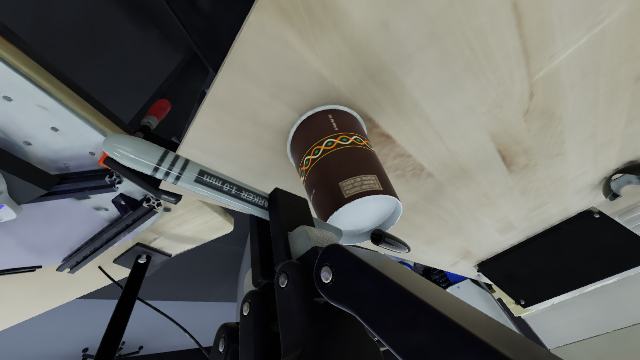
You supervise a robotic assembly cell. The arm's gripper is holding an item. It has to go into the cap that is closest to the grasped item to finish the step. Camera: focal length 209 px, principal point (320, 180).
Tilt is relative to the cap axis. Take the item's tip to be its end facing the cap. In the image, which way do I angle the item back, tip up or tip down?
Tip up
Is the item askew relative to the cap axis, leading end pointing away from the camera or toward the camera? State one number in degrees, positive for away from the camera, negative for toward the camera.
-2
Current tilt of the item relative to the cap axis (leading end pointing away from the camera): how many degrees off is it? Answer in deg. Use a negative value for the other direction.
-2
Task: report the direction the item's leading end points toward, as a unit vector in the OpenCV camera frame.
[0.72, 0.42, 0.55]
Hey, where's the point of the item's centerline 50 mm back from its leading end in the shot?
(269, 207)
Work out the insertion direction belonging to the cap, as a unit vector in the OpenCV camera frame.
[0.71, 0.39, 0.58]
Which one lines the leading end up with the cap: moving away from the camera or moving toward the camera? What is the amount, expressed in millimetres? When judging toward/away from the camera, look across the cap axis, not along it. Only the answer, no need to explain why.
Away, 2.8 mm
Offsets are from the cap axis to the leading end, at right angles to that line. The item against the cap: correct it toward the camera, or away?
away
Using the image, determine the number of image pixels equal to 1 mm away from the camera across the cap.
1.1
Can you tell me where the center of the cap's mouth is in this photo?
(376, 236)
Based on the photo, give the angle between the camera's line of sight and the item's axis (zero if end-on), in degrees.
46°
